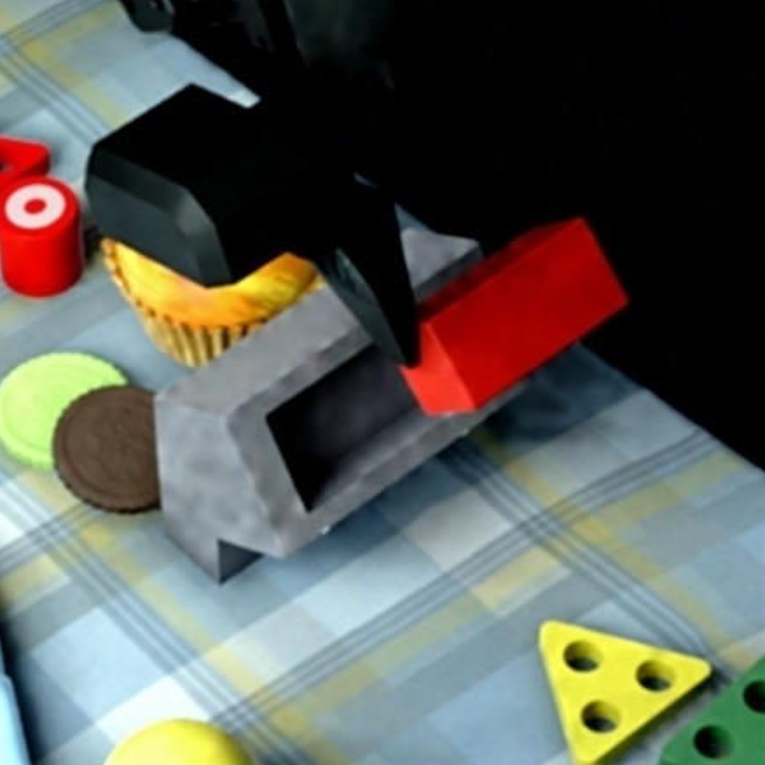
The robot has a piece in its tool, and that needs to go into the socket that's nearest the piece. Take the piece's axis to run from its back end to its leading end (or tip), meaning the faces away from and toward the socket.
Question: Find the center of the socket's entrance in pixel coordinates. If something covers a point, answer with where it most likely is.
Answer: (369, 408)
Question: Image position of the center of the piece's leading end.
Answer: (480, 320)
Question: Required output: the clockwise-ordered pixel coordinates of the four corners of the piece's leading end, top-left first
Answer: (378, 330), (534, 225), (581, 310), (426, 416)
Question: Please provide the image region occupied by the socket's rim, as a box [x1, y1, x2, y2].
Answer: [263, 301, 472, 515]
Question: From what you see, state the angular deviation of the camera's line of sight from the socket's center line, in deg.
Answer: 35°
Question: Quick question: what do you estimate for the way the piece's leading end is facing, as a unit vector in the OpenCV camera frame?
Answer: [-0.40, 0.03, 0.92]
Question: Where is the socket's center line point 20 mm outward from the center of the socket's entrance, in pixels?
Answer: (409, 417)
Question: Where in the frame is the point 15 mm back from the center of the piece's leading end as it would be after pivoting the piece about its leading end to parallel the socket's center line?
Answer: (512, 326)
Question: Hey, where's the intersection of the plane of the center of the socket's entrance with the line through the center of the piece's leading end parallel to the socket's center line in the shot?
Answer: (432, 310)
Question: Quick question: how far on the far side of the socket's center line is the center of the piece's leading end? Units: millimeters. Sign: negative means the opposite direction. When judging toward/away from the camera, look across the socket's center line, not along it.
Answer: 14.2
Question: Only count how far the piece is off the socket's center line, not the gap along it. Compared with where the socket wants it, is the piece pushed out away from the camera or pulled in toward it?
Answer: Pushed out
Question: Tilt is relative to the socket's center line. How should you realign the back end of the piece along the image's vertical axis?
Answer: Tilt it down
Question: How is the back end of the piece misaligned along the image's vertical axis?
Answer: Tilted up
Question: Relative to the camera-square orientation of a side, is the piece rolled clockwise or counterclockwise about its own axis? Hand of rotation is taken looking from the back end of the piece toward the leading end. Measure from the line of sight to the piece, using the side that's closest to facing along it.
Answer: Counterclockwise
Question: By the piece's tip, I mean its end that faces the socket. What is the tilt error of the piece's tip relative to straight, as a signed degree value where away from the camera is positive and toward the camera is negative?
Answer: +10°
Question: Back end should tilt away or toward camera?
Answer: away
